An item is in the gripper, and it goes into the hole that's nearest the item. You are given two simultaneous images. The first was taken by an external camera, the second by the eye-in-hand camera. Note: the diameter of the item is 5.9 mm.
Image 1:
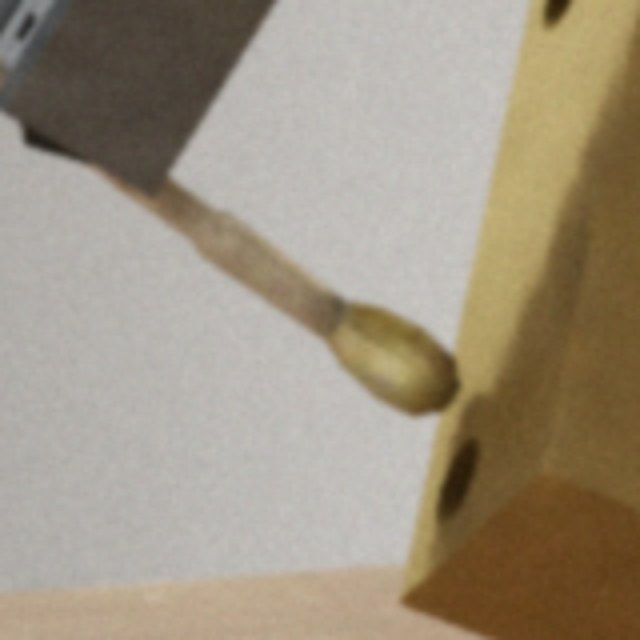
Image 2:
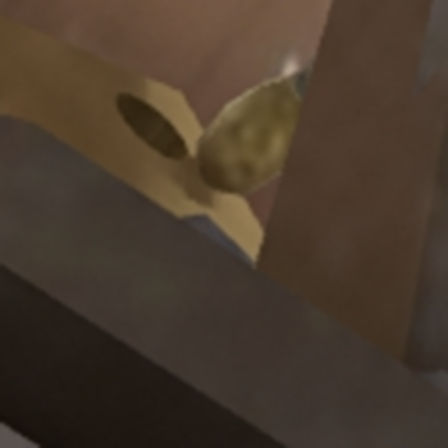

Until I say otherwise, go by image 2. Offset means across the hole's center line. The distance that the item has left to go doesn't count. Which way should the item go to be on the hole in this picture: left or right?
left

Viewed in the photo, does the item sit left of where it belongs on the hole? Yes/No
No

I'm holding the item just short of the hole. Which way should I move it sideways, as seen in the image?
Left.

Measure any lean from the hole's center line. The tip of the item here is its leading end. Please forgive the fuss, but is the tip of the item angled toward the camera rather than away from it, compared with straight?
No

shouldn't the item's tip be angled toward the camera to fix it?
yes

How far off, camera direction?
3.6 mm too close to the camera.
